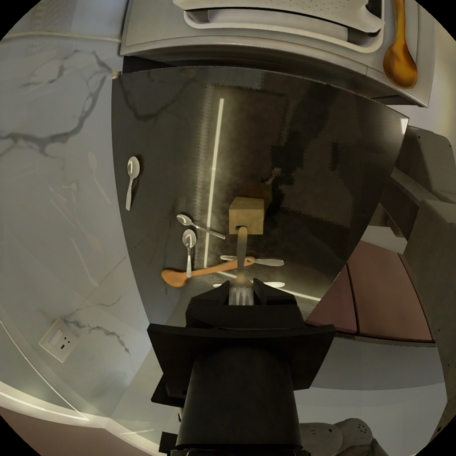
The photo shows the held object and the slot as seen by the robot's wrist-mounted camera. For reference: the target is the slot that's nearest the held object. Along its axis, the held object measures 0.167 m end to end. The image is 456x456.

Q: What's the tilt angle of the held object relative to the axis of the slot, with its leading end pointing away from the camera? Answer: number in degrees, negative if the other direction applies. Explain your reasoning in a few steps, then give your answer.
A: If it were straight, the held object would be seen about 17° from end-on
It's seen about 30° from end-on
Its rear end leans 30 - 17 = 13° away from the camera, so its leading end points toward the camera
Final answer: -13

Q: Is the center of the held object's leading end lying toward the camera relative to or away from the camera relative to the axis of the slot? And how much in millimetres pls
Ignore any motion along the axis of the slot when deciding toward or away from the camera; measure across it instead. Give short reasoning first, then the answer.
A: Leading end at (243, 227), slot at (241, 228)
Gap along the axis ≈ 5.2 mm
Pushed straight in, it lands at (243, 226)
Its miss has a component of 1.9 px toward the camera
Scale that way ≈ 0.61 px/mm
Offset = 1.9 / 0.61 = 3.1 mm
Final answer: toward, 3.1 mm
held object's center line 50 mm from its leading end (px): (242, 245)
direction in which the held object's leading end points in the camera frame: [0.08, -0.50, 0.86]
